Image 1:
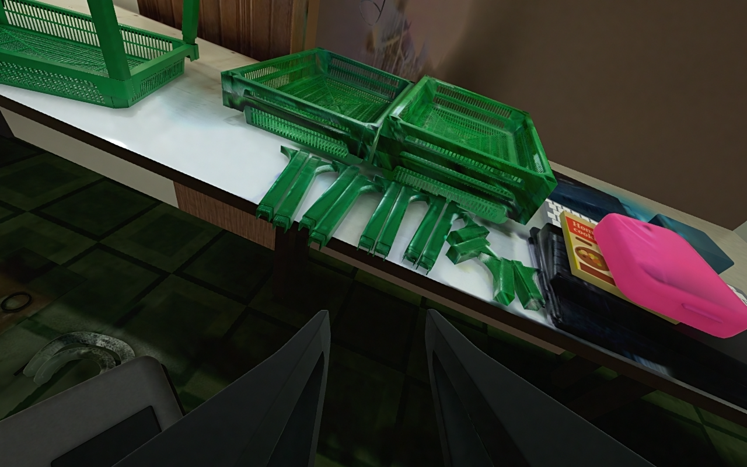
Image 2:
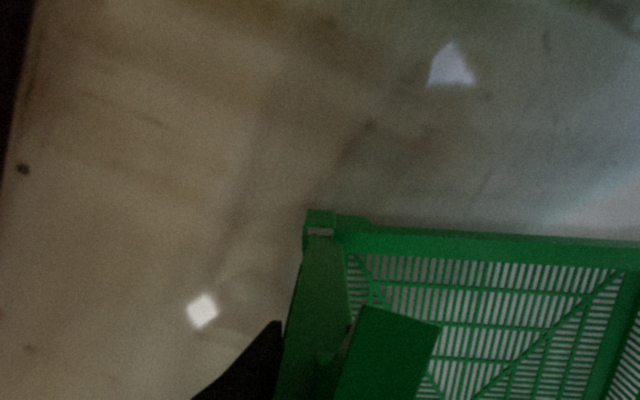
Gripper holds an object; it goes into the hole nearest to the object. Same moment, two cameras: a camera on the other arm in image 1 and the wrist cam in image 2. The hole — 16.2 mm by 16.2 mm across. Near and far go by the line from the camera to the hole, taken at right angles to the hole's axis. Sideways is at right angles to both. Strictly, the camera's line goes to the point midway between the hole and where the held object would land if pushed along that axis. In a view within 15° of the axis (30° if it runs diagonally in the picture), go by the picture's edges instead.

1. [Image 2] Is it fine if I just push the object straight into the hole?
Not yet. Tilt the object's tail end 11 degrees away from the viewer, pivoting on its leading end. Roll it 14 degrees anticlockwise, as seen from its tail end. Move the object 0.21 cm to the left and 0.44 cm toward the viewer. Then slide it straight in.
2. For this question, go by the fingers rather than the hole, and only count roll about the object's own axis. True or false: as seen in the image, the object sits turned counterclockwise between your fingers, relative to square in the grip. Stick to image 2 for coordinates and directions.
False
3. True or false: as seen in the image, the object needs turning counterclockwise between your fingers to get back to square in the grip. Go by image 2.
True
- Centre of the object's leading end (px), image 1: (188, 42)
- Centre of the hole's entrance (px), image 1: (191, 43)
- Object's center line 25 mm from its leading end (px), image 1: (189, 28)
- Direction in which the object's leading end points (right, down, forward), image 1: [-0.43, 0.68, 0.59]
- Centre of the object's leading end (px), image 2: (321, 249)
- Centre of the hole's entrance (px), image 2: (318, 240)
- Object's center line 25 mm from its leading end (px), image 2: (321, 262)
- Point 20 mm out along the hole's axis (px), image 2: (317, 256)
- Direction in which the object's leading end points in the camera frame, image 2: [0.02, -0.13, 0.99]
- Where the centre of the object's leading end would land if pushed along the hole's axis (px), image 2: (322, 248)
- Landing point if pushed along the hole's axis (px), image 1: (188, 43)
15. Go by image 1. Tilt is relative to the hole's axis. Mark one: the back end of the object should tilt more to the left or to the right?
left
